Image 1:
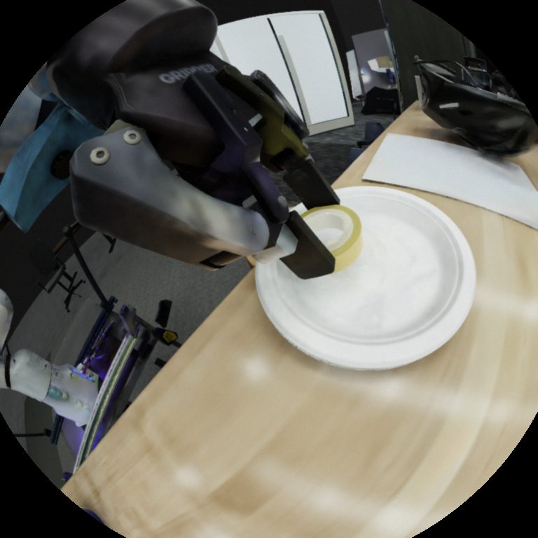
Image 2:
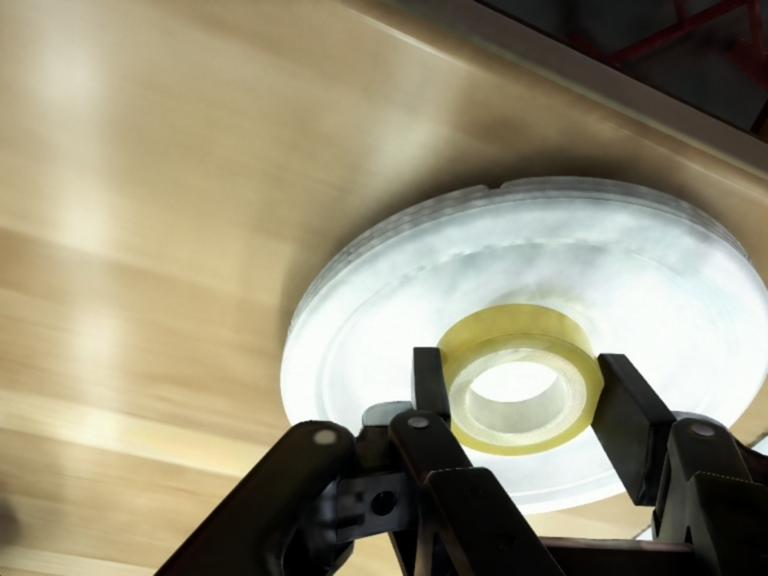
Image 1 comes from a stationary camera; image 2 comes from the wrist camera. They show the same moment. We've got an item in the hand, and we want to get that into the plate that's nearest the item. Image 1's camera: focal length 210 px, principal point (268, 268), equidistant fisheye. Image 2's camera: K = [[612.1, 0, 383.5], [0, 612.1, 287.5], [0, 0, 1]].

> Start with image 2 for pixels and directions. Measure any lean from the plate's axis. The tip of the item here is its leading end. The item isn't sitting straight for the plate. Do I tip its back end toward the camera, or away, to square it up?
Away
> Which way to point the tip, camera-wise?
Toward the camera.
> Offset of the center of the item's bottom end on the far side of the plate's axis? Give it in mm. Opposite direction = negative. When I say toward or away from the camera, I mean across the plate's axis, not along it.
-27.0
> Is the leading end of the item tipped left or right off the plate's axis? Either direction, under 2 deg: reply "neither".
neither
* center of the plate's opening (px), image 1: (368, 245)
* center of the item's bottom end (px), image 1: (326, 243)
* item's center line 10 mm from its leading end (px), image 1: (322, 232)
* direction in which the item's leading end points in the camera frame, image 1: [0.43, 0.58, 0.70]
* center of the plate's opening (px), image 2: (518, 400)
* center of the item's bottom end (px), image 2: (511, 367)
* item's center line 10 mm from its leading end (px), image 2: (515, 392)
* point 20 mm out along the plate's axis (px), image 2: (530, 454)
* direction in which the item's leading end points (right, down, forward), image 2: [0.04, -0.57, 0.82]
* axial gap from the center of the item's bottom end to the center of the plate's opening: 8.3 mm
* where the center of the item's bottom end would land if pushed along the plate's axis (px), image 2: (506, 346)
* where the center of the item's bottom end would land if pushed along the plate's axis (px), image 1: (328, 253)
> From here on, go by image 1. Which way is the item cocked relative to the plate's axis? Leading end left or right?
right
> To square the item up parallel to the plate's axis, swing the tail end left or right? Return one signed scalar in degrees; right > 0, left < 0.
7
